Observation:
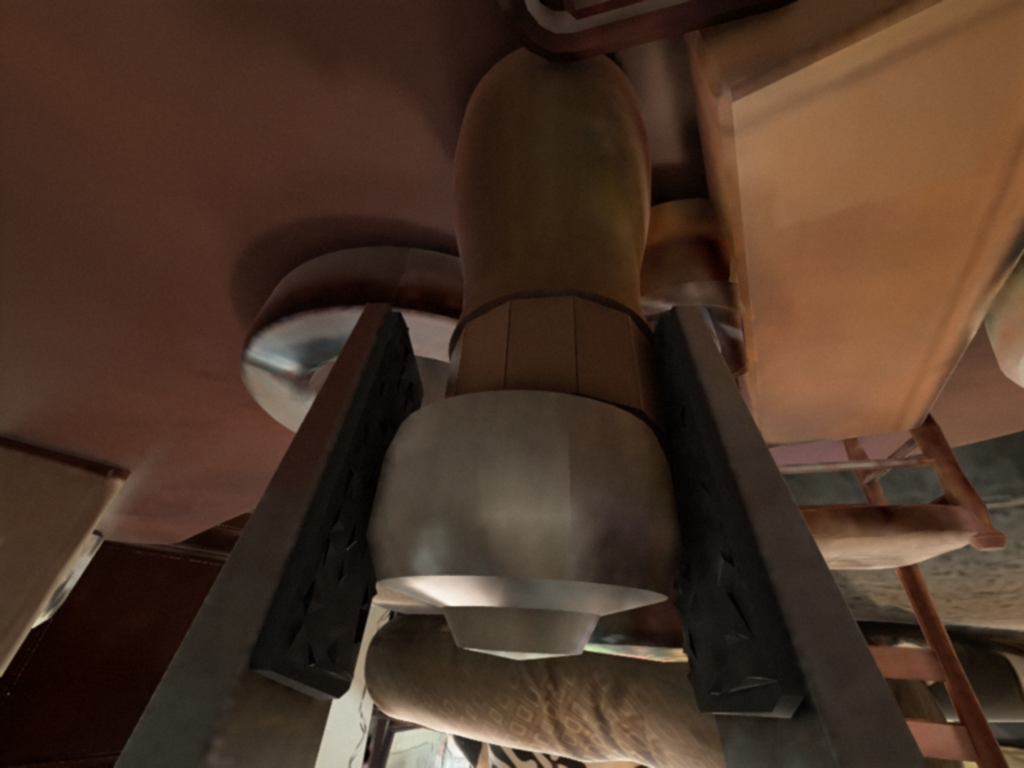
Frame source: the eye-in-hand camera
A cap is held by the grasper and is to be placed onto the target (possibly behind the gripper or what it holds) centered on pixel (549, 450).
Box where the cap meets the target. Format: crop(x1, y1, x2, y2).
crop(290, 160, 770, 640)
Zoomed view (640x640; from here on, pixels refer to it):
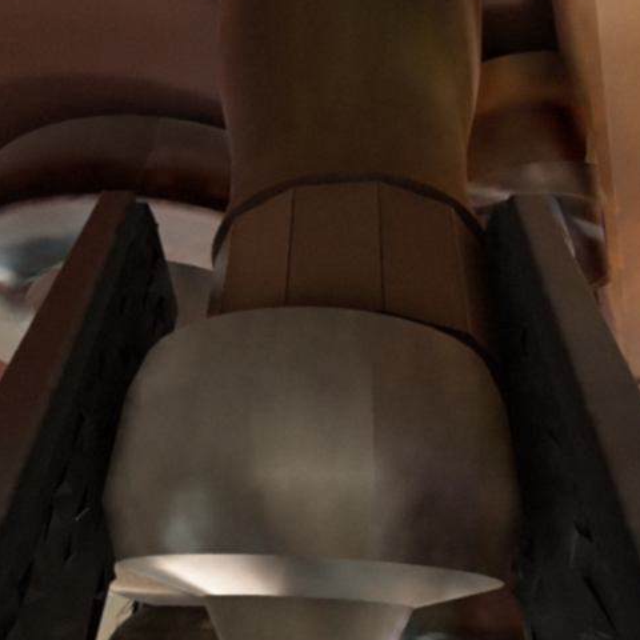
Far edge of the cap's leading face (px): [316, 444]
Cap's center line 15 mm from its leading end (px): [309, 527]
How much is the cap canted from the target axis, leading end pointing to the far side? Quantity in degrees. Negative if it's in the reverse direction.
-1.1
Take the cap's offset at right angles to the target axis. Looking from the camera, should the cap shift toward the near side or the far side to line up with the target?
Far side
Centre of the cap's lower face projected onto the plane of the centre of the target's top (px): [314, 380]
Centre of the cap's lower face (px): [313, 393]
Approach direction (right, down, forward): [0.05, -0.84, 0.54]
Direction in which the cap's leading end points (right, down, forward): [0.05, -0.85, 0.53]
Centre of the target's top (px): [346, 387]
